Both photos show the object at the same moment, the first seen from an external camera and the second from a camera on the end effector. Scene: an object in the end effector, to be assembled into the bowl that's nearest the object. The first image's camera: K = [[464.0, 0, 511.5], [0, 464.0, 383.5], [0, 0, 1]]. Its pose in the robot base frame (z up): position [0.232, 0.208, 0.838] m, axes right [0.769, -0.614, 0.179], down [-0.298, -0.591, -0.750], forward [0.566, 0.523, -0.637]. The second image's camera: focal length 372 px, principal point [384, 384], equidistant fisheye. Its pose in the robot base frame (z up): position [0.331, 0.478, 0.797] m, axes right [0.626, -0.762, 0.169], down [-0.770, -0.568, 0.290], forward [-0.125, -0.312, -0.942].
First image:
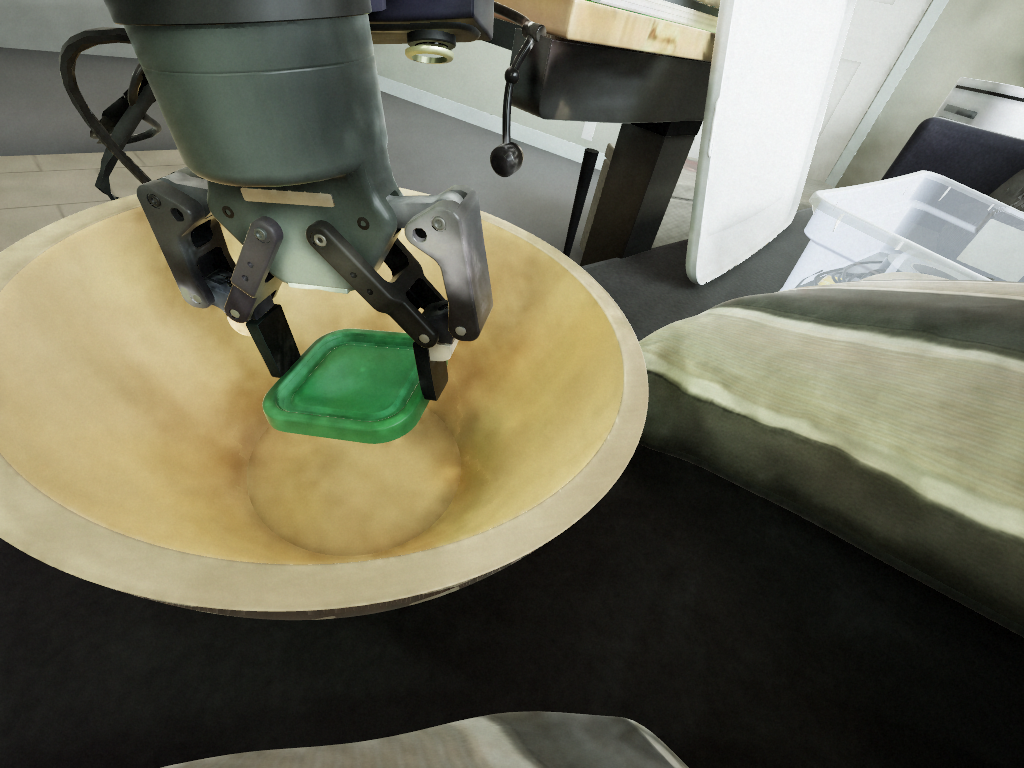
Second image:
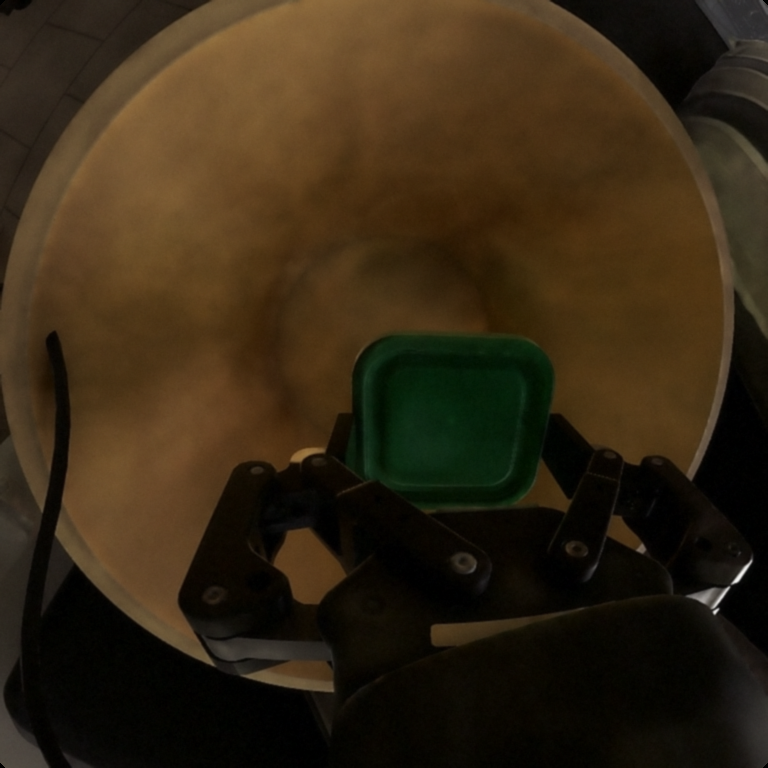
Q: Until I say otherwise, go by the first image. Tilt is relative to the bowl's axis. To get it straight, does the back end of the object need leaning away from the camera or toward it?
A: Toward the camera
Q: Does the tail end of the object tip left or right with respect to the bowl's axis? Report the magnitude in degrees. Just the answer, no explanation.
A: Left, 13°
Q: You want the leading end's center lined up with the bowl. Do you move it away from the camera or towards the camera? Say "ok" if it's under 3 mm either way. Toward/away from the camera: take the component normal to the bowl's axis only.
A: Away
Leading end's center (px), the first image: [362, 385]
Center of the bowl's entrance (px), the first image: [364, 383]
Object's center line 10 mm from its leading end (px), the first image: [358, 371]
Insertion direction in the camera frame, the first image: [-0.18, 0.75, 0.64]
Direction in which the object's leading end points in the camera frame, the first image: [0.05, 0.76, 0.64]
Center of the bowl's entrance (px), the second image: [432, 389]
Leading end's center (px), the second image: [450, 424]
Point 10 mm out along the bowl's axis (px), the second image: [439, 397]
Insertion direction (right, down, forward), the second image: [-0.17, -0.29, 0.94]
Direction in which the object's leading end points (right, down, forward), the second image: [0.06, -0.33, 0.94]
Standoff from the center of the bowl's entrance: 11.1 mm
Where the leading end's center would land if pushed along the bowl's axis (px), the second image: [442, 415]
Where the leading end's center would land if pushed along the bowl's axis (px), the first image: [363, 399]
